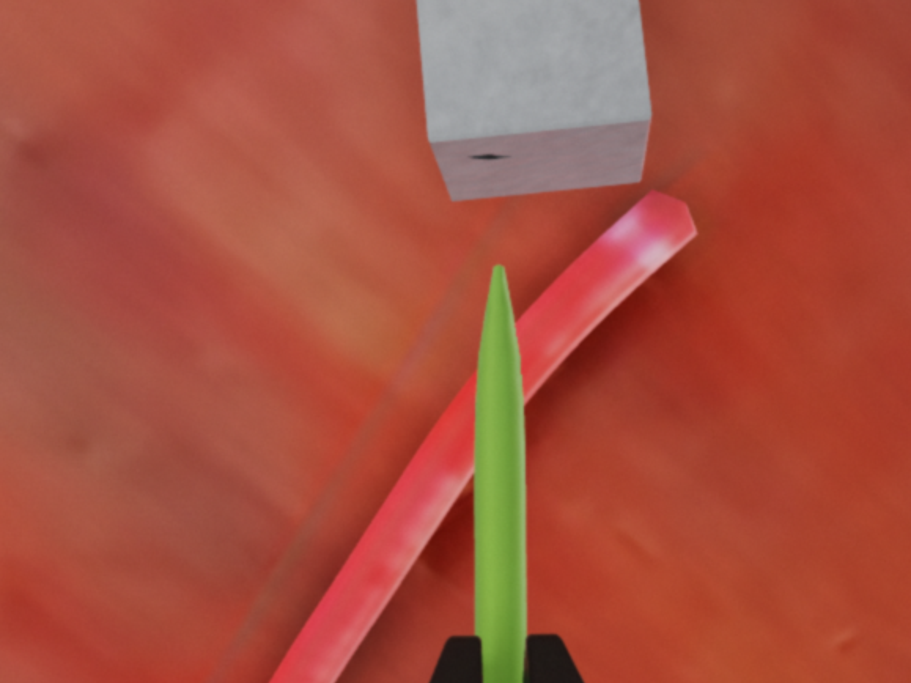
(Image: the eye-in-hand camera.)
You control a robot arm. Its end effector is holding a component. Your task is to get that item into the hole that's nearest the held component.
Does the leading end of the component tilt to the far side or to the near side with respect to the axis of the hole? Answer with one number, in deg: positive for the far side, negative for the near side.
+2.4

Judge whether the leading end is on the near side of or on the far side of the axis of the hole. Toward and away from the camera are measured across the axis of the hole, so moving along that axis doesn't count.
Near side

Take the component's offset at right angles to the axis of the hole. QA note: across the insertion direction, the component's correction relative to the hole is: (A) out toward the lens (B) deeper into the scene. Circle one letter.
B

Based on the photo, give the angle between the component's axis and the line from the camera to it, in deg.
74.8°

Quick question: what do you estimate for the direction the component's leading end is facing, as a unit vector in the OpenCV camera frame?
[-0.01, -0.98, 0.20]

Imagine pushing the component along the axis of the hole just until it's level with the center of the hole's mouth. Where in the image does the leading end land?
x=488, y=151

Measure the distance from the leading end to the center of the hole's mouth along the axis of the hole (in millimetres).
15.7 mm

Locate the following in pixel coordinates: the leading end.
x=498, y=264

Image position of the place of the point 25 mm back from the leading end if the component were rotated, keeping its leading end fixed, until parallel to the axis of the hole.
x=515, y=452

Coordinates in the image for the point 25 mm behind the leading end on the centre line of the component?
x=500, y=452

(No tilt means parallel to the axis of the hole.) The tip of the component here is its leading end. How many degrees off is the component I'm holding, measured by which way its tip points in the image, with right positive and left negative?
4.7°

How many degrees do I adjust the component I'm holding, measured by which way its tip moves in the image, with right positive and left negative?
-4.7°

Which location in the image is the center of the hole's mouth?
x=488, y=157
